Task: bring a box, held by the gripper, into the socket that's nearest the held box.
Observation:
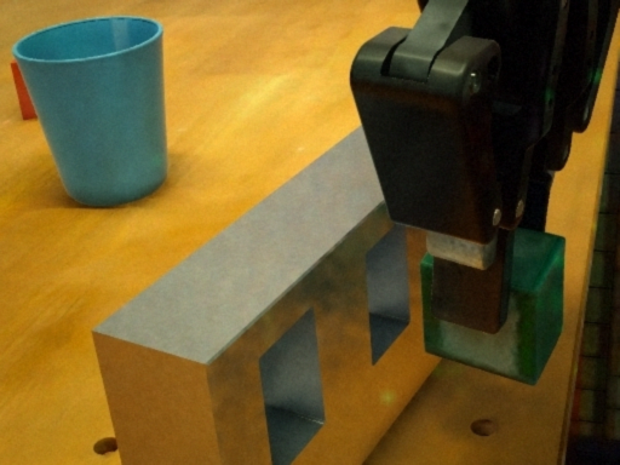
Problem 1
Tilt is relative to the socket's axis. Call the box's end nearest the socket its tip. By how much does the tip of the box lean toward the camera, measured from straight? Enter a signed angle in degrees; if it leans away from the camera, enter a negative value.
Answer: 3°
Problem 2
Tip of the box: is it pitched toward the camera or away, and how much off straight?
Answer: Toward, 3°
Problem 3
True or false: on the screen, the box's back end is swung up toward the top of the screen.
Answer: False
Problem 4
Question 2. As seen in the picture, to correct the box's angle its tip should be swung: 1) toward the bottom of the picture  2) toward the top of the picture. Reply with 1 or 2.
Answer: 1
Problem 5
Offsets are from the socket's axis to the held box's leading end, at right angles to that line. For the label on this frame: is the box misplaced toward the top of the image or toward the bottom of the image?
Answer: Top
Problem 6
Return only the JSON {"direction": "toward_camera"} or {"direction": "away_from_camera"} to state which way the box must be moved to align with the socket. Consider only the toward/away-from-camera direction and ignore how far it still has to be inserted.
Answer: {"direction": "toward_camera"}
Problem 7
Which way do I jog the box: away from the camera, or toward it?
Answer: toward
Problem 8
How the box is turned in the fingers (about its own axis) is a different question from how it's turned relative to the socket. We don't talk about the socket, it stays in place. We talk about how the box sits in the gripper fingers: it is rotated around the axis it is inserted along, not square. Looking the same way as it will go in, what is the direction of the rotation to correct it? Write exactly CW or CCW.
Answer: CW
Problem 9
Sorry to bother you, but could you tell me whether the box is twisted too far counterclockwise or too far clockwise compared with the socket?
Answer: Counterclockwise
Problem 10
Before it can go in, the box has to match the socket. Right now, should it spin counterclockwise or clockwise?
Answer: clockwise
